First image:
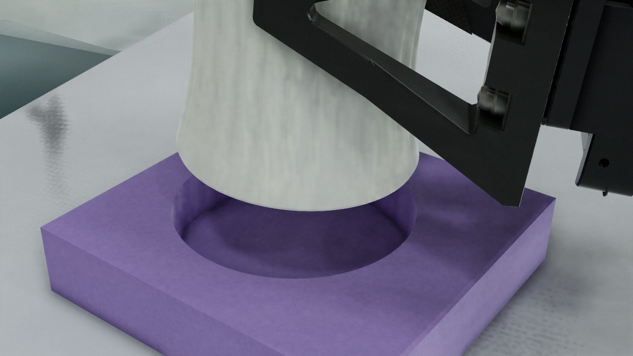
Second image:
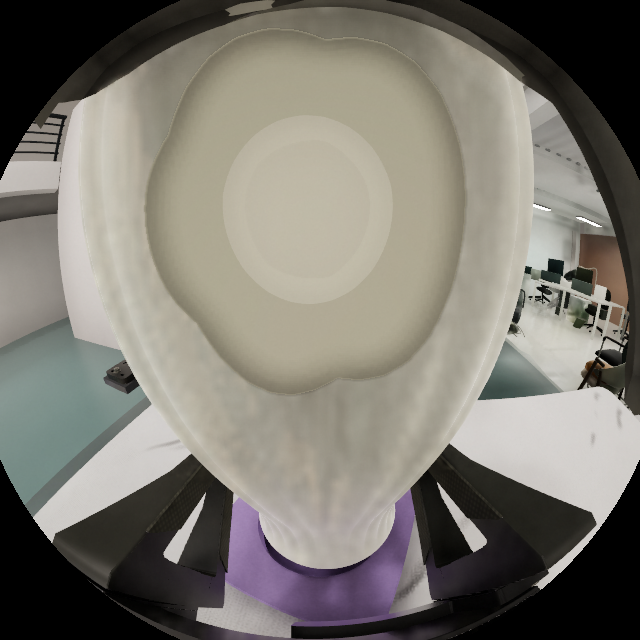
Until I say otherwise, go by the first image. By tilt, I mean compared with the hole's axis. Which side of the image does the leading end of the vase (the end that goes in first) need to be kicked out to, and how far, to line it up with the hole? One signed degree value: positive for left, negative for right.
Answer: -4°

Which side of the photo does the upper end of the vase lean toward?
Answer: The right.

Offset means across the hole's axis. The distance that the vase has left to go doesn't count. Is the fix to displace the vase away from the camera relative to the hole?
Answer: No

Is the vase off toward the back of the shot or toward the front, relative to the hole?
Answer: Toward the back

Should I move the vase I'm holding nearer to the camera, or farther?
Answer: I should move it nearer.

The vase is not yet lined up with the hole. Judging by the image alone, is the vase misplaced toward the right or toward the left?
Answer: Toward the right

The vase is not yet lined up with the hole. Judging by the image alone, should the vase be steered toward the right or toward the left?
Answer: Toward the left
